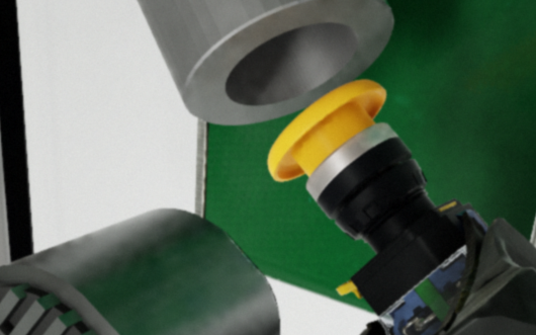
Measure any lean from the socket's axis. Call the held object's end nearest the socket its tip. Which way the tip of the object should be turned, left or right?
It should be turned to the right.
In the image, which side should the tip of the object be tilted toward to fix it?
Right
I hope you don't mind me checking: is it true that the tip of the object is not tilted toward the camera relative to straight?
No
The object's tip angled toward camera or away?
toward
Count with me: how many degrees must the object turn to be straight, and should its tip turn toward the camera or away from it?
3 degrees, away from the camera.
